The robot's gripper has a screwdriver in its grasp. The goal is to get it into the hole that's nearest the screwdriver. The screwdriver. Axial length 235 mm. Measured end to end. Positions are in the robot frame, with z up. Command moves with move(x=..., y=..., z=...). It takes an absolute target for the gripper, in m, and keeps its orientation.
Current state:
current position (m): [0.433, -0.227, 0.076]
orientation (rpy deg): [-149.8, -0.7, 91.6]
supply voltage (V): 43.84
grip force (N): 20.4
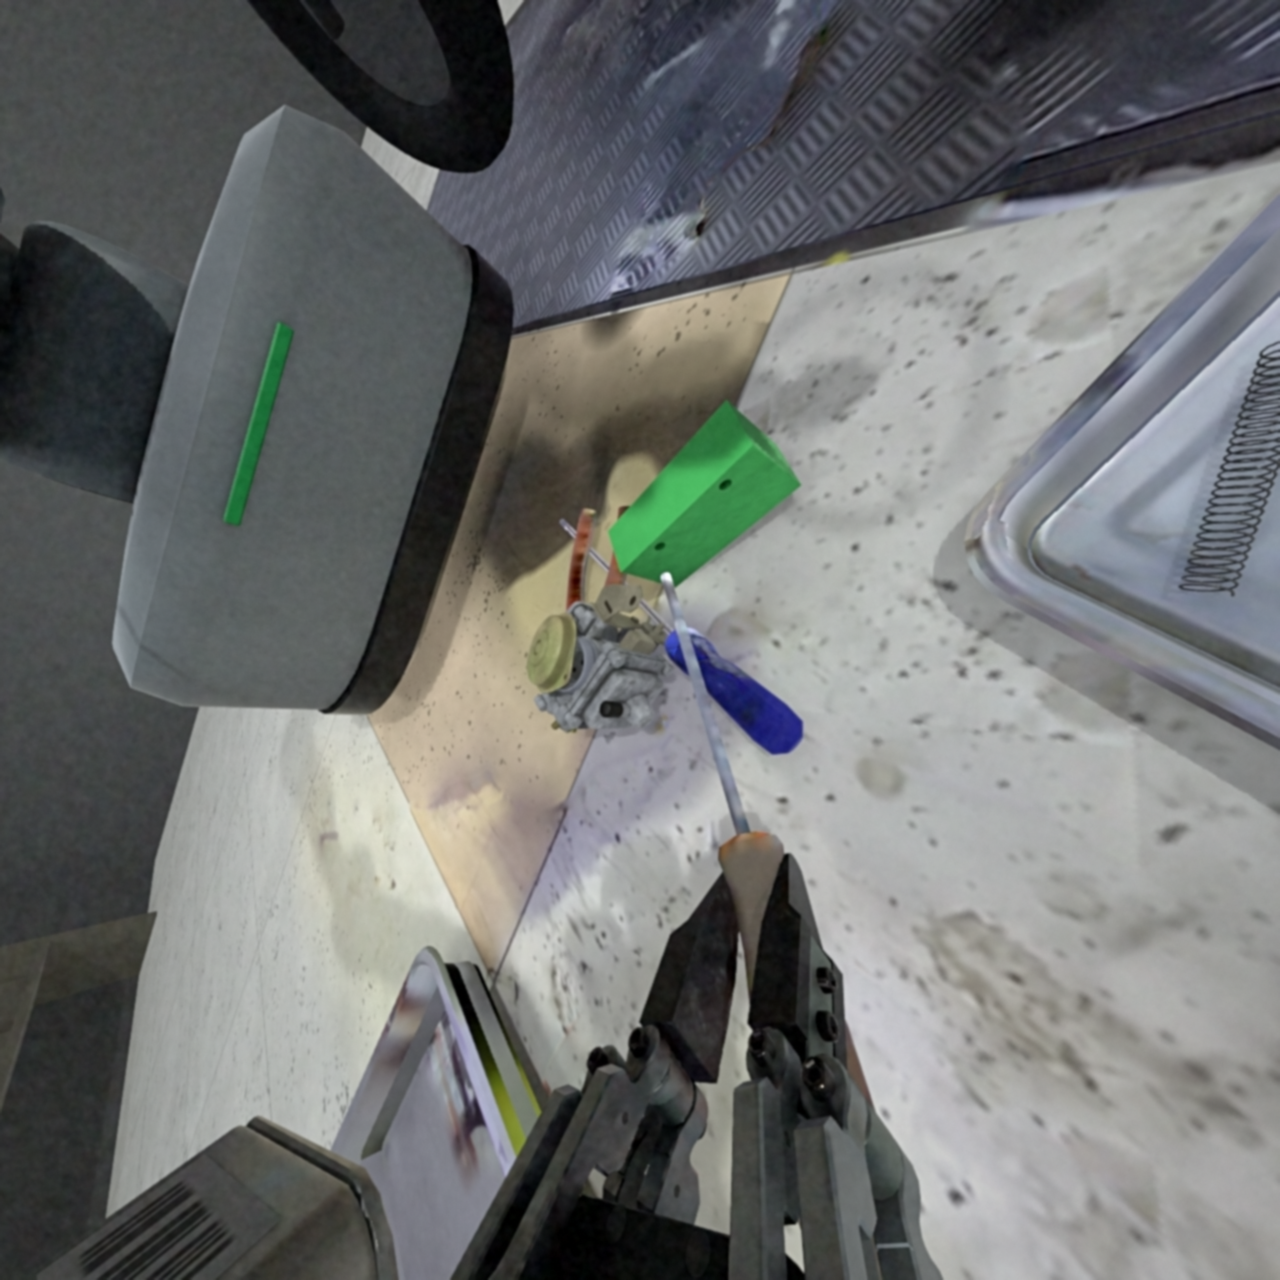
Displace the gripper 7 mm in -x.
move(x=0.426, y=-0.227, z=0.076)

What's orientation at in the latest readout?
[-149.8, -0.7, 91.6]
